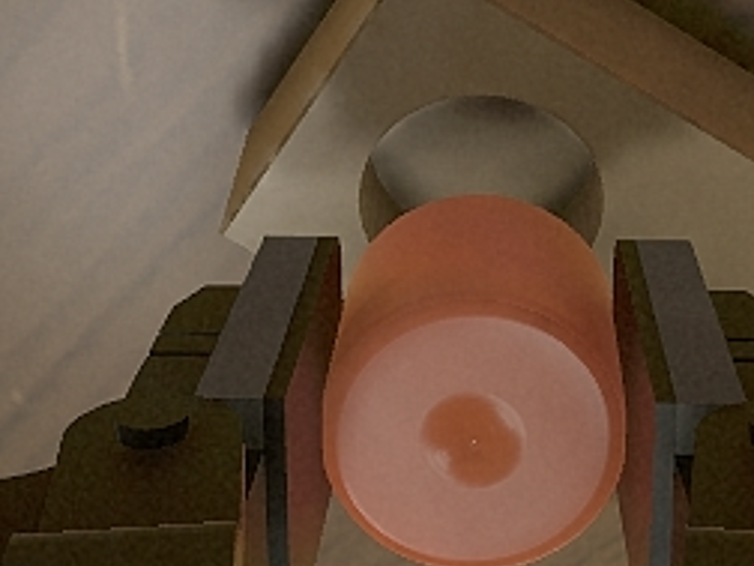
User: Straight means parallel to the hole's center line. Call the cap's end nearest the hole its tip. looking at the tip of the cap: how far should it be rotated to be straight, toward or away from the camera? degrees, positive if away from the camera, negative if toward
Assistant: -11°
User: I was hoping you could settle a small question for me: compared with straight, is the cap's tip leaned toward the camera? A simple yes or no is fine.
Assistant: No
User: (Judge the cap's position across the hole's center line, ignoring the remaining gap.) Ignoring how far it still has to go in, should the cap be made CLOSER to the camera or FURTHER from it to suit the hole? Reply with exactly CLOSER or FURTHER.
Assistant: FURTHER
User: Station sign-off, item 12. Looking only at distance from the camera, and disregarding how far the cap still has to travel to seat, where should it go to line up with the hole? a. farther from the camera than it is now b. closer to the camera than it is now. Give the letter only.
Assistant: a
